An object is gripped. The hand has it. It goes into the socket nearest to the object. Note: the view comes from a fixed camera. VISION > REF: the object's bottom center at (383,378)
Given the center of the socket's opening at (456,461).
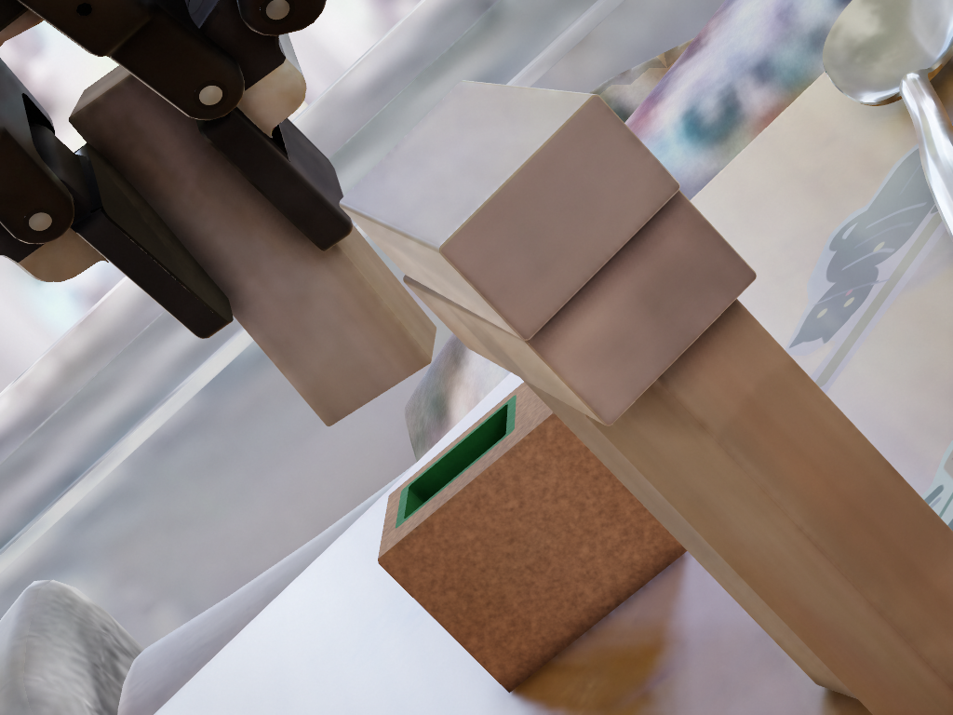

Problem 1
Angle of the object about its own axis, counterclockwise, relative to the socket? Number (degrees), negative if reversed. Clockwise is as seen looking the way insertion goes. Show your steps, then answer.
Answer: Across its bottom, its midline runs from (331,411) to (435,345)
Matched to the socket, that would run from (331,413) to (436,342)
So it's rolled about 5° clockwise
So: -5

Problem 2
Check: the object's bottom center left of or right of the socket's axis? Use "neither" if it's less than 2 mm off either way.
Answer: neither

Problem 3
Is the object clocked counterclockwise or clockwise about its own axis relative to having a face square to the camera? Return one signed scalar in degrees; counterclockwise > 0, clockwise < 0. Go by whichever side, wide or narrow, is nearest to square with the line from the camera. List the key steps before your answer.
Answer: Across its bottom, its midline runs from (331,411) to (435,345)
Square to the camera, that would run from (332,420) to (433,336)
So it's rolled about 22° clockwise
So: -22

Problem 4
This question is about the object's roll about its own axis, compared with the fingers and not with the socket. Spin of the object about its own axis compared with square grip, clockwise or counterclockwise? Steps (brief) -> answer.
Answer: Across its bottom, its midline runs from (331,411) to (435,345)
Square in the fingers, that would run from (331,413) to (436,342)
So it's rolled about 6° clockwise
So: Clockwise

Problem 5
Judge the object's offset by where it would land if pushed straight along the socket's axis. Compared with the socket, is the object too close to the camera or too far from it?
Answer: Too far

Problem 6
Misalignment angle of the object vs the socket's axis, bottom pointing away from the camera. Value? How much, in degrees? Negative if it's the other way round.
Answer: 6

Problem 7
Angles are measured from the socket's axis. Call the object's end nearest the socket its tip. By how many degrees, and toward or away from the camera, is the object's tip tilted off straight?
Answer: 6 degrees, away from the camera.

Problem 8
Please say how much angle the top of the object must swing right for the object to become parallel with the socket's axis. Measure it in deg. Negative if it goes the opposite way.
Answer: -5

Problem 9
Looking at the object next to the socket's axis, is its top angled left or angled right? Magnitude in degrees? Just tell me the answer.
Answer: Right, 5 deg
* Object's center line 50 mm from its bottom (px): (216,176)
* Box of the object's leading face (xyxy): [327, 327, 438, 429]
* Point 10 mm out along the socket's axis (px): (420,424)
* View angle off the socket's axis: 75 deg
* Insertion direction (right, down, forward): [0.68, 0.70, 0.23]
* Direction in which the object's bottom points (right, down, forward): [0.59, 0.73, 0.34]
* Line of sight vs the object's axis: 71 deg
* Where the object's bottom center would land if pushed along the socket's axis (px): (459,455)
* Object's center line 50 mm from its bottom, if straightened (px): (196,188)
